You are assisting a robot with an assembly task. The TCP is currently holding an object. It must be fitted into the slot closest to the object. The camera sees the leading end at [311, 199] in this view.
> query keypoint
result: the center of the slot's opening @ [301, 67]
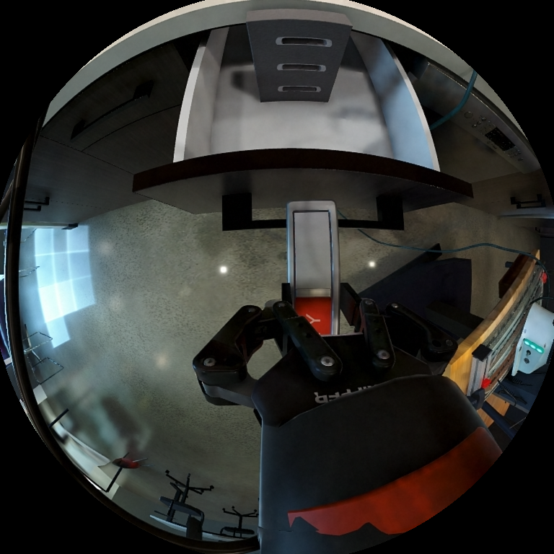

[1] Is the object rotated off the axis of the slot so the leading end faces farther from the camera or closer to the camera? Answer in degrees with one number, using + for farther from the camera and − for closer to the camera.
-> +10
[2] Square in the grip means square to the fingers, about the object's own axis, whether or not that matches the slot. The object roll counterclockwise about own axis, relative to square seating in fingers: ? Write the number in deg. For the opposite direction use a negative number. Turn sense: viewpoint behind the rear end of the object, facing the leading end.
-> +9
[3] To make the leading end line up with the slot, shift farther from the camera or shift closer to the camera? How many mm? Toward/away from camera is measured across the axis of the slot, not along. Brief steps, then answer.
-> Leading end at [311, 199], slot at [301, 67]
Gap along the axis ≈ 190.6 mm
Pushed straight in, it lands at [295, 66]
Its miss has a component of 1.0 px closer to the camera
Scale that way ≈ 0.53 px/mm
Offset = 1.0 / 0.53 = 1.9 mm
So: 1.9 mm farther
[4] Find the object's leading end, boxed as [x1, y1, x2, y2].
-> [287, 198, 333, 201]
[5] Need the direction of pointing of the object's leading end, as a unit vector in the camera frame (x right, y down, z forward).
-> [-0.01, -1.00, 0.02]
